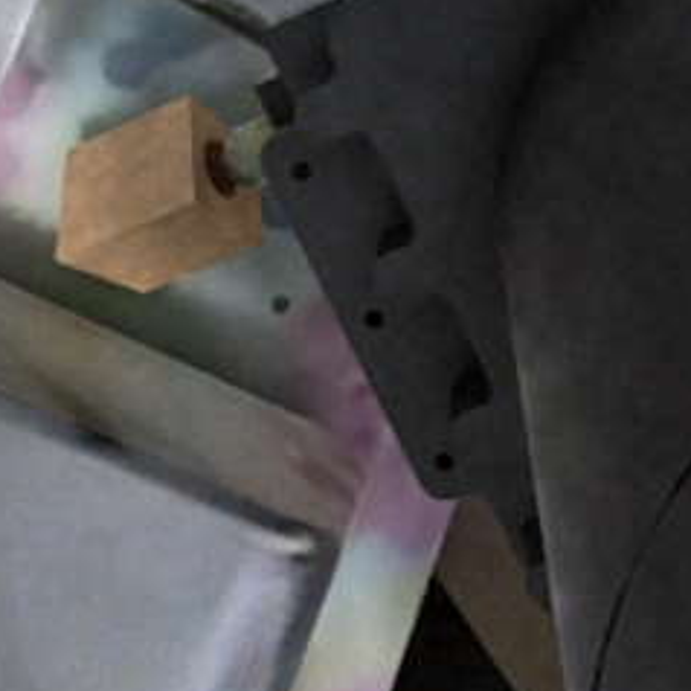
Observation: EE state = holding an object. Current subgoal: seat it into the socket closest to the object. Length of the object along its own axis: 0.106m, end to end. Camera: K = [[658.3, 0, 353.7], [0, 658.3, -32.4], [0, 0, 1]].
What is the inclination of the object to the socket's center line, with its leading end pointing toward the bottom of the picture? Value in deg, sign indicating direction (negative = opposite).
0
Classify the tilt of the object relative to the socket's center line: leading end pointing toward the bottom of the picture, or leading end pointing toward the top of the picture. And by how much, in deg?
0 deg
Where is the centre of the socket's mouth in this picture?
(220,167)
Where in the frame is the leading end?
(227,165)
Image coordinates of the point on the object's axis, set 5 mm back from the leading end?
(244,158)
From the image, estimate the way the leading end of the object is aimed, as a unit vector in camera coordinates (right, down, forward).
[-0.90, 0.42, 0.14]
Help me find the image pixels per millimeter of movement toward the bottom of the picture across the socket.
3.9
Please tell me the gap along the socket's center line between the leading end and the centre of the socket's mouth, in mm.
1.3
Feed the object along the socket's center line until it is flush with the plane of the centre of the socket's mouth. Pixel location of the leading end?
(223,167)
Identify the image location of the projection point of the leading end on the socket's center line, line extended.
(224,165)
